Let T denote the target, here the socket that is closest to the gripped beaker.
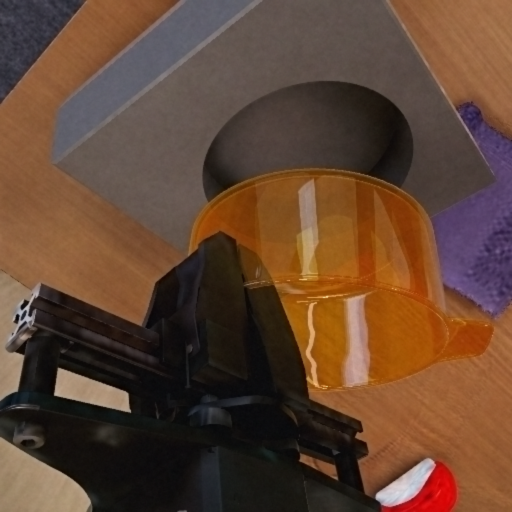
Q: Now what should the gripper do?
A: Tilt the gripped beaker's back end 11° to the right and 6° toward the viewer, pivoting on its leading end. Shift the gripped beaker 5.6 mm to the right and 7.5 mm away from the viewer. Then guide it straight in.
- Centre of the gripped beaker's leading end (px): (310, 240)
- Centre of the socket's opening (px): (308, 172)
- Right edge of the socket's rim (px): (413, 143)
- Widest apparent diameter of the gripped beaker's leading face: 236 px
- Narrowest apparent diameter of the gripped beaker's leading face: 130 px
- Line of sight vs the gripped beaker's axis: 57°
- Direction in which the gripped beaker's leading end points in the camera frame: [0.04, -0.85, 0.52]
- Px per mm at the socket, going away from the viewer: 1.9
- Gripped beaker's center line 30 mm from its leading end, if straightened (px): (328, 312)
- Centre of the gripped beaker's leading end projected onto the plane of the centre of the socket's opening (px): (290, 162)
